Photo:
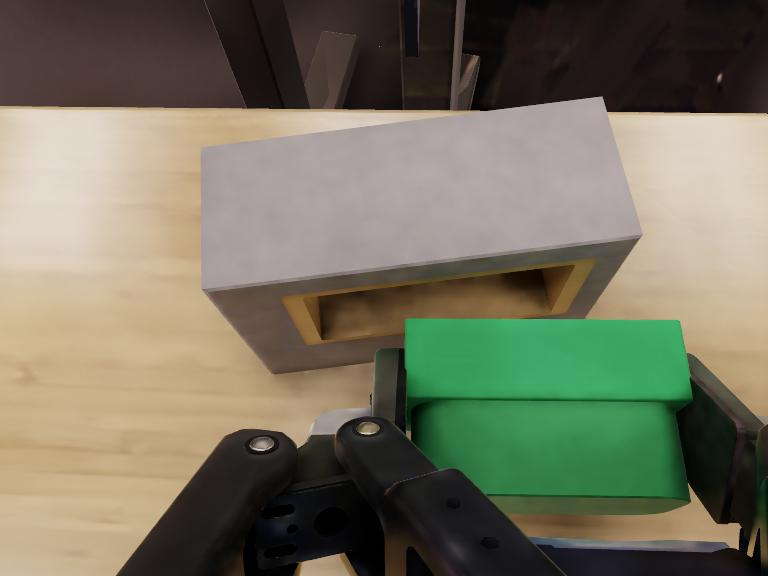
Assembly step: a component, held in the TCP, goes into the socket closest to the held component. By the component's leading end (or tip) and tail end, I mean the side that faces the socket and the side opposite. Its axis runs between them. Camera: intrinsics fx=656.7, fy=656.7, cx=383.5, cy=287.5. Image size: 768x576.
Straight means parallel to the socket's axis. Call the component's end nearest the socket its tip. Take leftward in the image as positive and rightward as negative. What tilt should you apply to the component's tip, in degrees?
7°
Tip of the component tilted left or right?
Right
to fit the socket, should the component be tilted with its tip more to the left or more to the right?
left
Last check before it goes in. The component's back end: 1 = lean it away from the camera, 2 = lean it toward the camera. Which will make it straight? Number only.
1
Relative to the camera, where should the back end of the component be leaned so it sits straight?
Away from the camera
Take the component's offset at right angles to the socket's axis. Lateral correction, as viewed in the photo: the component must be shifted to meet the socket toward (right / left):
Left
